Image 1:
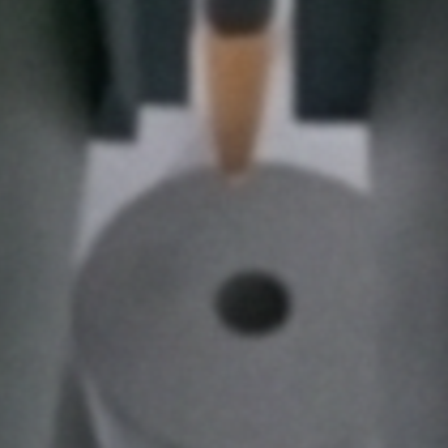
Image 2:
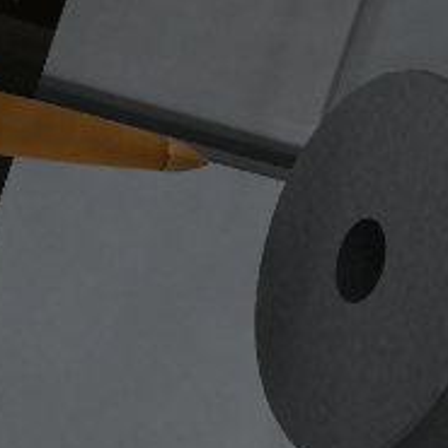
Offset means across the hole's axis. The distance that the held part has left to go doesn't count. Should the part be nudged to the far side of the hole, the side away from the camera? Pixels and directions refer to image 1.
No
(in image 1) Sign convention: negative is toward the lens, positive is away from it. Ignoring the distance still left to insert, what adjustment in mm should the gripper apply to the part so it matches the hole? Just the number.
-7.8
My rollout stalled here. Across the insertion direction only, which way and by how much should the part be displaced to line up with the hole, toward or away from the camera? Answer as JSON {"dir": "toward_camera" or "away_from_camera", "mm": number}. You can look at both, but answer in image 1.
{"dir": "toward_camera", "mm": 7.8}
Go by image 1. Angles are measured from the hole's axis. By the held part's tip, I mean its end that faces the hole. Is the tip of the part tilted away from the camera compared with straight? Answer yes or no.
yes
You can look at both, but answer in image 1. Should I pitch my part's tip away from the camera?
No.
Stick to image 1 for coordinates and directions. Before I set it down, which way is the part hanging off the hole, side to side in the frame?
Left
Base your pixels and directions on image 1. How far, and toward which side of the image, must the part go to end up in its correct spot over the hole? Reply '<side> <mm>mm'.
right 2.7mm
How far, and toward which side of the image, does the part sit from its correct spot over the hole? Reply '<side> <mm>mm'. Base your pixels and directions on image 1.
left 2.7mm
